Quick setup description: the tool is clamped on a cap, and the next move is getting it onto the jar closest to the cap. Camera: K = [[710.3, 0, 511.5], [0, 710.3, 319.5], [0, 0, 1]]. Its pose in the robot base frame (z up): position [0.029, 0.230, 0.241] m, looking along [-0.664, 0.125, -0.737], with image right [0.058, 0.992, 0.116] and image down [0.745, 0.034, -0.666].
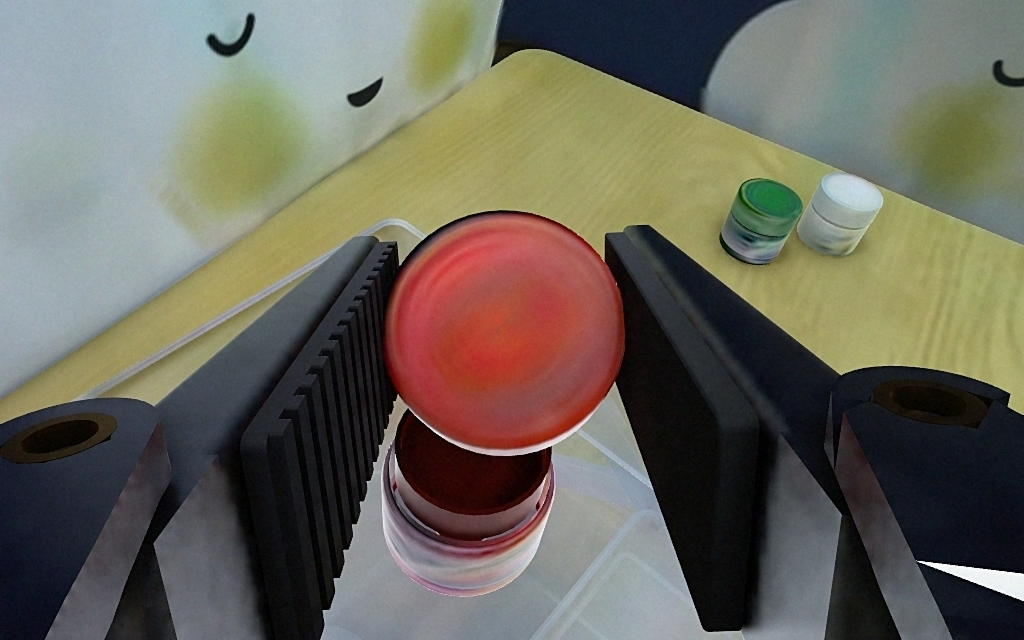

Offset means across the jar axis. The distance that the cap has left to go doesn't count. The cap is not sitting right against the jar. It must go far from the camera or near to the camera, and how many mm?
Near to the camera, by 1 mm.
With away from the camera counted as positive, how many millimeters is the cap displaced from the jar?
1 mm
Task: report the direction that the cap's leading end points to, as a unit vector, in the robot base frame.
[-0.48, 0.14, -0.87]
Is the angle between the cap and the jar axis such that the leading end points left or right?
Right
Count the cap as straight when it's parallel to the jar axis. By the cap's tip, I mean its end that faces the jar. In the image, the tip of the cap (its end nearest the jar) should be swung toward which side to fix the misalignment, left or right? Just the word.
left
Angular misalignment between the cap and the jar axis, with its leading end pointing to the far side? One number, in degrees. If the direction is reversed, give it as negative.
+30
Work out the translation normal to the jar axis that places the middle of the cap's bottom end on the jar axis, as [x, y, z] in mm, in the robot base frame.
[0.2, -2.5, 0.0]
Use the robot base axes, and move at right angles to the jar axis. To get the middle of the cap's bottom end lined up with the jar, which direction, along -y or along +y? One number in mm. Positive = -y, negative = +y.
+2
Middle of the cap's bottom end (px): (504, 341)
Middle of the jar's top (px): (474, 442)
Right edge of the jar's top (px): (552, 454)
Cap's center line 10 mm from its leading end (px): (503, 327)
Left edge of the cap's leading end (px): (394, 326)
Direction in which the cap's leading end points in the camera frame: [0.01, 0.23, 0.97]
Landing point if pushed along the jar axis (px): (487, 441)
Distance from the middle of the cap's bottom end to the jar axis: 2 mm
